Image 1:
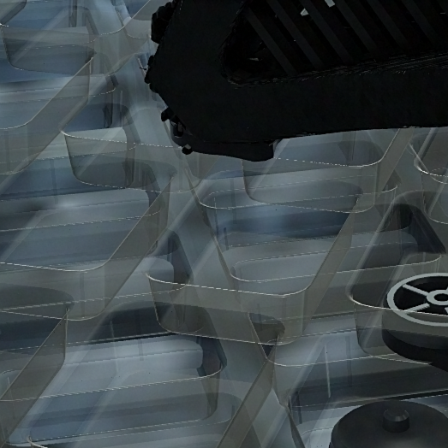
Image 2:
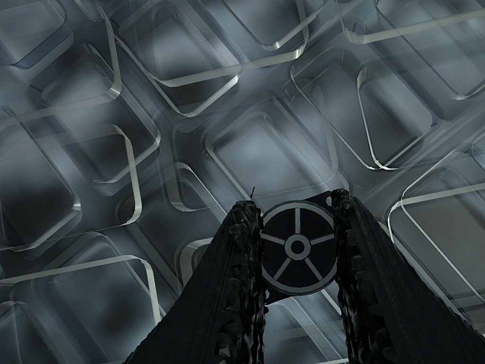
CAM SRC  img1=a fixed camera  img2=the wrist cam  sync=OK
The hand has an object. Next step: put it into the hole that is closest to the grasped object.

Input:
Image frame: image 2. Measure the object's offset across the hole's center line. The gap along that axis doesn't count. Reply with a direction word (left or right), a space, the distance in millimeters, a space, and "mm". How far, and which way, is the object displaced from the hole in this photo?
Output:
right 6.3 mm
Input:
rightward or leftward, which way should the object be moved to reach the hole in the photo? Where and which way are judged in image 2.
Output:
leftward
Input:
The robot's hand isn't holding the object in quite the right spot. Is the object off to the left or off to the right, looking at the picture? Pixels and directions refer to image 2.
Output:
It's off to the right.
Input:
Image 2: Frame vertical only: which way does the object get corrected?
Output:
Toward the bottom
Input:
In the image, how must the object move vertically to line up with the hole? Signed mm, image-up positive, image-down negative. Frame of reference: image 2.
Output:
-8.0 mm
